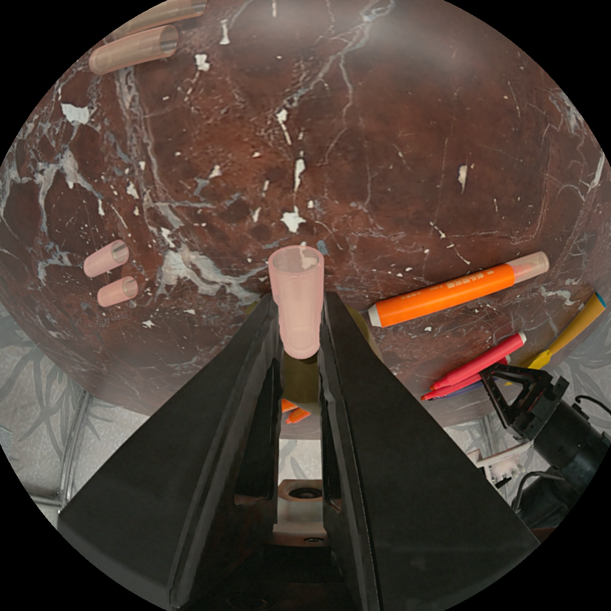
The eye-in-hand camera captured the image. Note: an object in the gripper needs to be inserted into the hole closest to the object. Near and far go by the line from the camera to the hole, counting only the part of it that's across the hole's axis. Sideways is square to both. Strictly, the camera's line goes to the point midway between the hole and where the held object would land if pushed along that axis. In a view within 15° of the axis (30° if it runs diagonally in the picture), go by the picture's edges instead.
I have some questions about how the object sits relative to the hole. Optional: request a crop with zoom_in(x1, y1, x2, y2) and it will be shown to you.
zoom_in(150, 210, 370, 430)
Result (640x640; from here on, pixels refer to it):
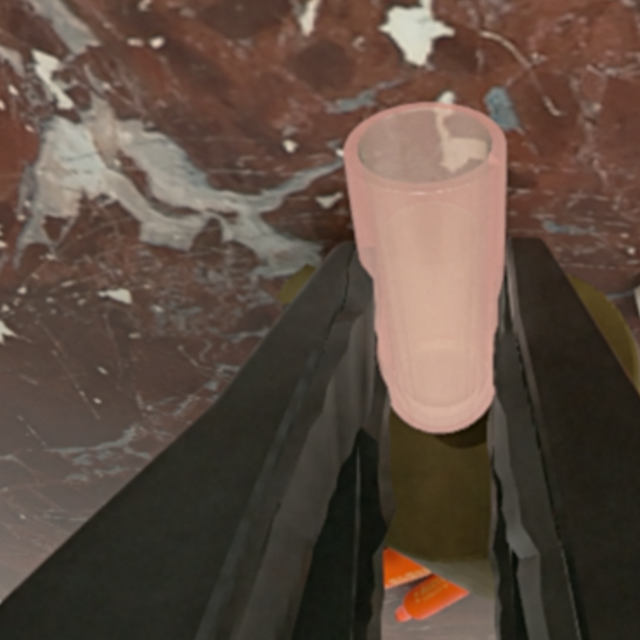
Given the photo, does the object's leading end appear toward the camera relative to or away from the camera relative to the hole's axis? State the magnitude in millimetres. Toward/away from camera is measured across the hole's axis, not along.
3.0 mm toward
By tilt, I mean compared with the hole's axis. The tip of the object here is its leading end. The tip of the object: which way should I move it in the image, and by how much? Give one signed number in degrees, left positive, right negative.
-22°
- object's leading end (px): [441, 384]
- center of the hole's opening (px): [472, 398]
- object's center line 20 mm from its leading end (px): [432, 270]
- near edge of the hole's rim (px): [503, 430]
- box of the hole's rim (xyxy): [425, 352, 522, 448]
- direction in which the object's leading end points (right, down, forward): [0.03, 0.70, 0.71]
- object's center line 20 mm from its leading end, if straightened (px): [349, 289]
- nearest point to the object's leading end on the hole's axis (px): [439, 363]
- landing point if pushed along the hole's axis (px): [475, 419]
